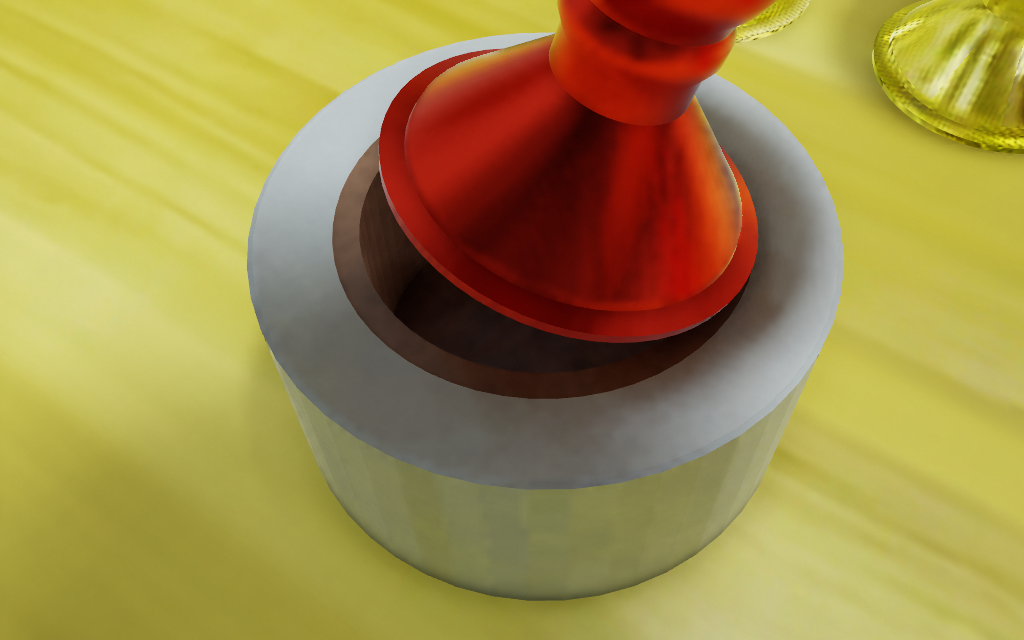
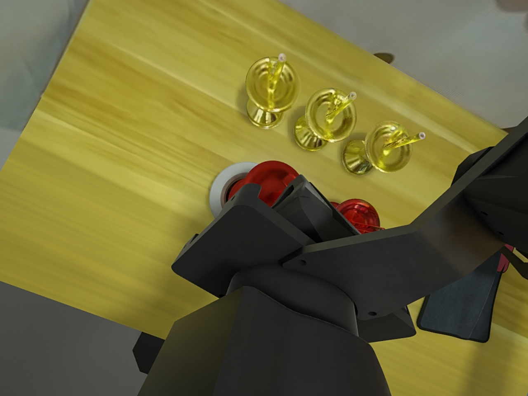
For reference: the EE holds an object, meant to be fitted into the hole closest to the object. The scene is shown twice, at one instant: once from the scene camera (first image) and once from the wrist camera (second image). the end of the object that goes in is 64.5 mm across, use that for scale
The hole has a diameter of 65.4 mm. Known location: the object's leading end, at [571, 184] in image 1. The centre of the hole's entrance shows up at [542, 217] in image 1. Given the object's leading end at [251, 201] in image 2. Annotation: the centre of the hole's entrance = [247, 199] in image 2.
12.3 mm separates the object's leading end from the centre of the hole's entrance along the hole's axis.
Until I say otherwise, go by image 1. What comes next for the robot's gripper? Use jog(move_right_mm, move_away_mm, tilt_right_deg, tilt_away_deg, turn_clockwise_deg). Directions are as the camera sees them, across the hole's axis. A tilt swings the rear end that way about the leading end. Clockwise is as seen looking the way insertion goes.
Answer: jog(-4.8, 3.6, -16, -3, 0)
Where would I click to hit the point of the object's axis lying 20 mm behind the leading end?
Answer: [613, 89]
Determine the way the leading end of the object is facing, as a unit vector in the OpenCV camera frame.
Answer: [-0.26, 0.59, 0.76]
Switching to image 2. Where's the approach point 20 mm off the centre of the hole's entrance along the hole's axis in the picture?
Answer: [248, 199]
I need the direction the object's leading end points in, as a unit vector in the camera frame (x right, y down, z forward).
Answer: [-0.38, 0.09, 0.92]
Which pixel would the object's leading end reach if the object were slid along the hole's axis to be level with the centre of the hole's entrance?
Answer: [251, 201]
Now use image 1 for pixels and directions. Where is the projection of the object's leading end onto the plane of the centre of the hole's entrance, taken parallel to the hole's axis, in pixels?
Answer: [569, 233]
